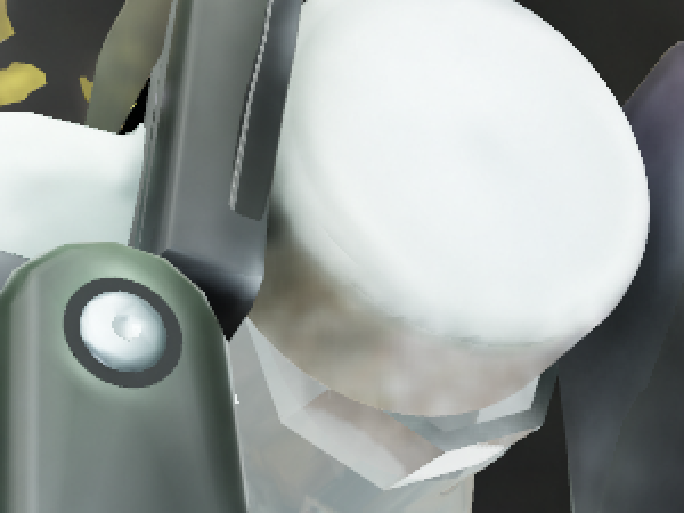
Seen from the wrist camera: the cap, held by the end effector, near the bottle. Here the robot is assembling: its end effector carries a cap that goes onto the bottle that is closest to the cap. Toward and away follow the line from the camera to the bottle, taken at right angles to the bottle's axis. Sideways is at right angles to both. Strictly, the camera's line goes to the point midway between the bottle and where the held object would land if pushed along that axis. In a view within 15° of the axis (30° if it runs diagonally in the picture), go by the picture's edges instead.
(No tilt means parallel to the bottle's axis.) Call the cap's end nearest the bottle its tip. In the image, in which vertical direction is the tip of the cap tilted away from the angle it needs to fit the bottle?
Down

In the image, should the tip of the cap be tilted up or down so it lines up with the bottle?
up

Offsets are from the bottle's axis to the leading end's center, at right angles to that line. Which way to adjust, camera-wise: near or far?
Far.

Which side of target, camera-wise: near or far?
Near.

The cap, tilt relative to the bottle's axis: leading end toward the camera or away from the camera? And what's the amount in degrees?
Away, 5 degrees

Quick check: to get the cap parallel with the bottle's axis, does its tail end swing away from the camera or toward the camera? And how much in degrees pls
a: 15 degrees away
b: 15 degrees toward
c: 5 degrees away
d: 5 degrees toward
c
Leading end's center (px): (395, 222)
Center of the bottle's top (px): (439, 292)
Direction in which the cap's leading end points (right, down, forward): [-0.43, 0.57, 0.70]
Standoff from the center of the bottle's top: 3.8 mm
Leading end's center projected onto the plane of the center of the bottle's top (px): (367, 244)
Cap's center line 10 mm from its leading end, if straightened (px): (473, 160)
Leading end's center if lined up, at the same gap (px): (468, 271)
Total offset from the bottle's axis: 6.6 mm
